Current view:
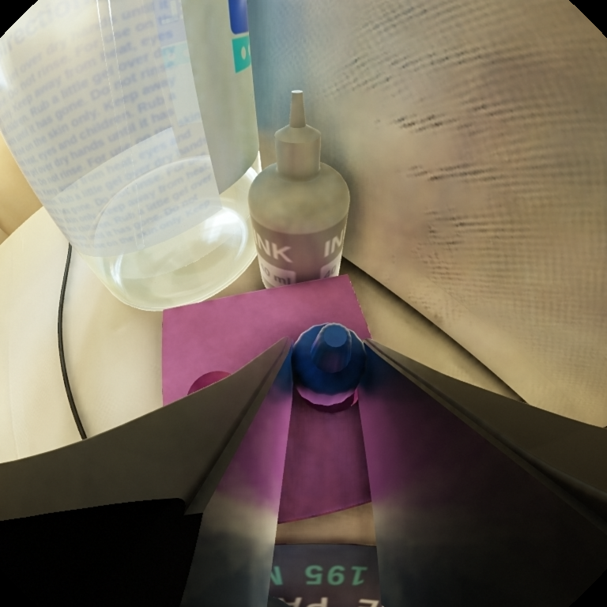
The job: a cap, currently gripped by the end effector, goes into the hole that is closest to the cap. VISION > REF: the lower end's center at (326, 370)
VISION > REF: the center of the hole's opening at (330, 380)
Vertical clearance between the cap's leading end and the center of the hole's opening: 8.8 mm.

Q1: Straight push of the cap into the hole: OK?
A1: No. Swing the cap's back end 4° away from the camera, pivoting on its lower end. Shift the cap 2 mm right. Then guide it straight in.
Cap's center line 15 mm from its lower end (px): (330, 355)
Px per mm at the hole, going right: 3.2
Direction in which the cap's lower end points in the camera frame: [0.01, 0.46, 0.89]
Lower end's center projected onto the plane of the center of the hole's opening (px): (324, 379)
